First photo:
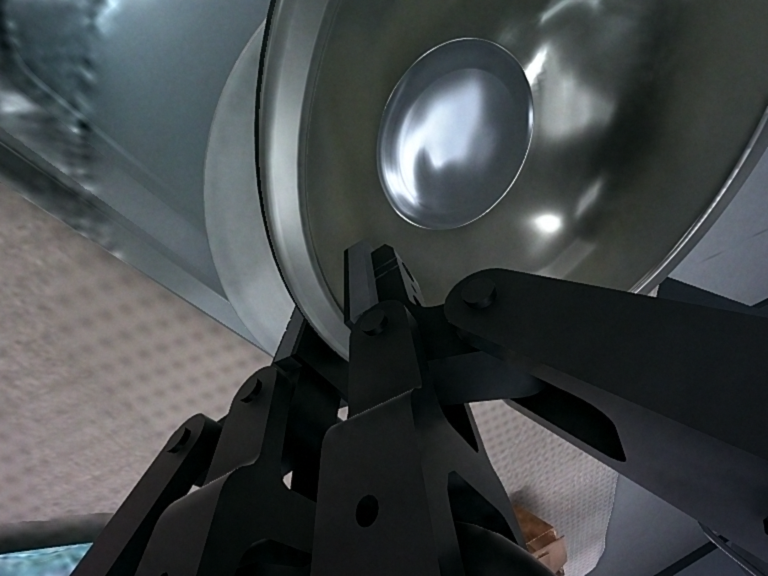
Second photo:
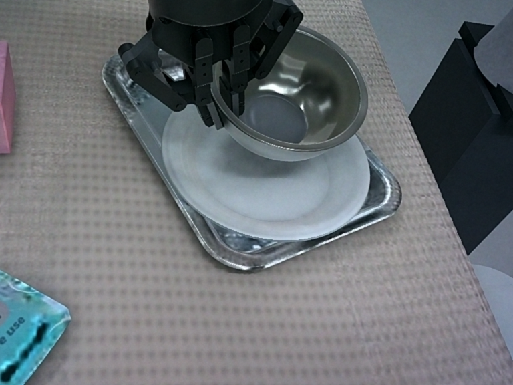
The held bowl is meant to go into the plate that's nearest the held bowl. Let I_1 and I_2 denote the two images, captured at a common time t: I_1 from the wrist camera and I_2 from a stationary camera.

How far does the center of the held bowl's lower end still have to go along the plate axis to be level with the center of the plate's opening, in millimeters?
6 mm

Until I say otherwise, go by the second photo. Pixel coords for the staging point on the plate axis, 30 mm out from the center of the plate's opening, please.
(278, 127)

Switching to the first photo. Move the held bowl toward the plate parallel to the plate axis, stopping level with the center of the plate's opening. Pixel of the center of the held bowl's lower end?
(449, 147)

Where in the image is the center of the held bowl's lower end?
(457, 147)

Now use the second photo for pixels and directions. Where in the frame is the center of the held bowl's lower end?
(273, 120)

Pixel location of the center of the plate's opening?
(269, 151)

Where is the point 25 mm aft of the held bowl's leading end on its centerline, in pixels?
(280, 102)

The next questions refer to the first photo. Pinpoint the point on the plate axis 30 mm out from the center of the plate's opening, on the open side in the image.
(486, 254)

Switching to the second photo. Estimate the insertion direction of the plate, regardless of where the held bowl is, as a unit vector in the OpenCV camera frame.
[-0.21, 0.61, 0.76]

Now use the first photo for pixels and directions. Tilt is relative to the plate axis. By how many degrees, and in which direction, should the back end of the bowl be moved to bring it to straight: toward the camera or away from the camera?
4°, toward the camera

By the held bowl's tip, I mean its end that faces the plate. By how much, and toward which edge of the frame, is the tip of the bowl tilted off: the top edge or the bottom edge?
8° toward the top edge

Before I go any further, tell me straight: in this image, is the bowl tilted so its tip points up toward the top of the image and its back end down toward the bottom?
Yes

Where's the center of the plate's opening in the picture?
(446, 231)

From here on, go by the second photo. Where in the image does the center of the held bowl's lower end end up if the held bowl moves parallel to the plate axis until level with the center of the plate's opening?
(271, 125)

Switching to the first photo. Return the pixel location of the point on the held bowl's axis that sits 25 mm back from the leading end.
(498, 163)

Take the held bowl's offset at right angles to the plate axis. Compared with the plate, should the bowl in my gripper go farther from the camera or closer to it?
It should go farther from the camera.

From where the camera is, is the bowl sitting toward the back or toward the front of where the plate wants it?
front
